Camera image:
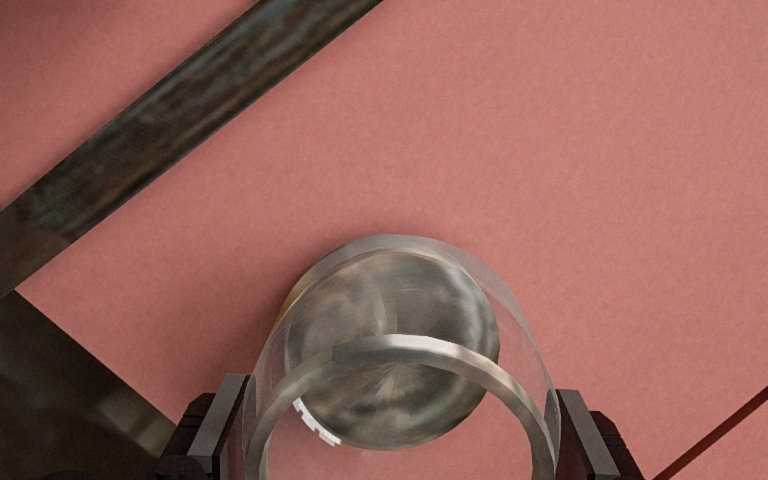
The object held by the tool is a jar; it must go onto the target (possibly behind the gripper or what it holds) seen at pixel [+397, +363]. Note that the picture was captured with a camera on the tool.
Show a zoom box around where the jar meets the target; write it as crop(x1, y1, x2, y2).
crop(210, 110, 580, 480)
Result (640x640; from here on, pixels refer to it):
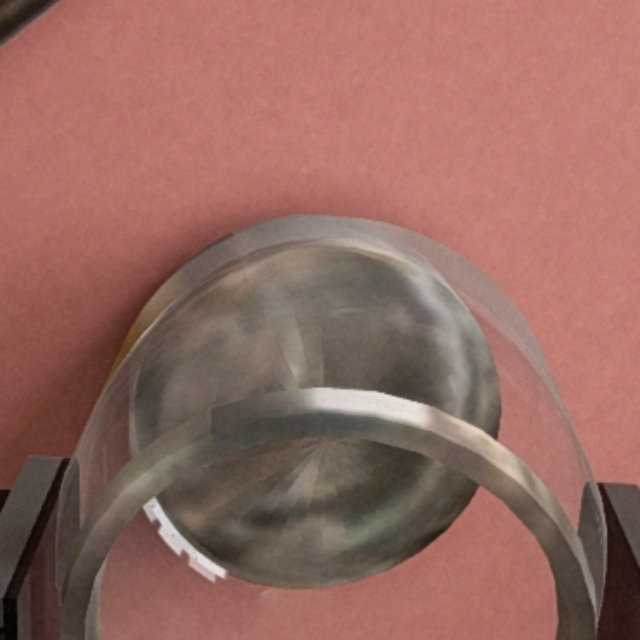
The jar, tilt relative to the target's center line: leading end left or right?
right
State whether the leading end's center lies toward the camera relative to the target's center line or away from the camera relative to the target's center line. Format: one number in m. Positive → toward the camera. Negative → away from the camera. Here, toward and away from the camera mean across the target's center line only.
+0.0070
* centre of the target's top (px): (323, 438)
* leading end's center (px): (330, 421)
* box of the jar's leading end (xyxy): [125, 223, 538, 599]
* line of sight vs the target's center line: 29°
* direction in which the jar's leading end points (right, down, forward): [0.03, -0.29, 0.96]
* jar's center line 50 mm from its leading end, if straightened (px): (394, 590)
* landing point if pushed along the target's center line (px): (323, 401)
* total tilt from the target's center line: 10°
